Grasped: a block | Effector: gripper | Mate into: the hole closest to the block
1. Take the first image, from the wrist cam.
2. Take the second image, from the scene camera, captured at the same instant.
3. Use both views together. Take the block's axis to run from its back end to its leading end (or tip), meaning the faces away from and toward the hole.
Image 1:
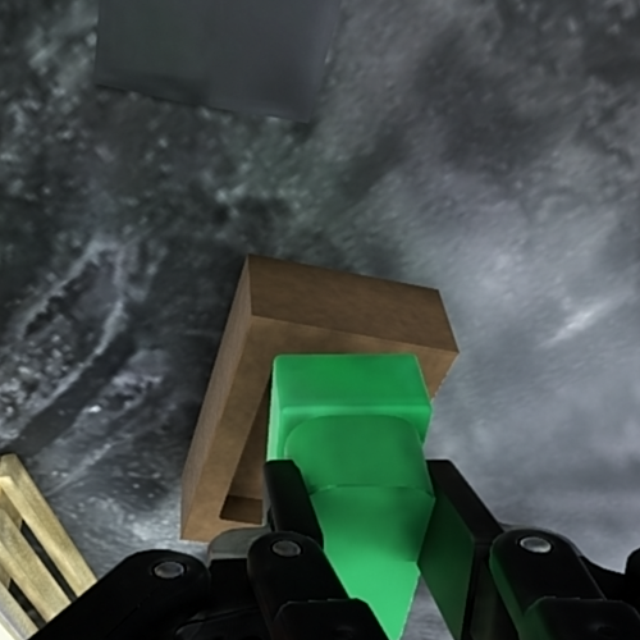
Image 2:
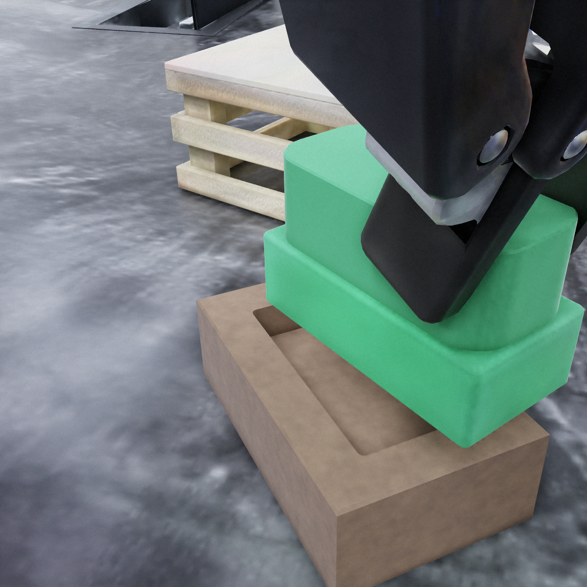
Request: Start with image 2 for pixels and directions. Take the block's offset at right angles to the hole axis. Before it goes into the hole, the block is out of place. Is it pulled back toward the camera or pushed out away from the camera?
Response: Pulled back
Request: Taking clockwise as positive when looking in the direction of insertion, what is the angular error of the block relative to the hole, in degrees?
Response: -13°
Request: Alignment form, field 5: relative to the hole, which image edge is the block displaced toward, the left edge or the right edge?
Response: Right edge
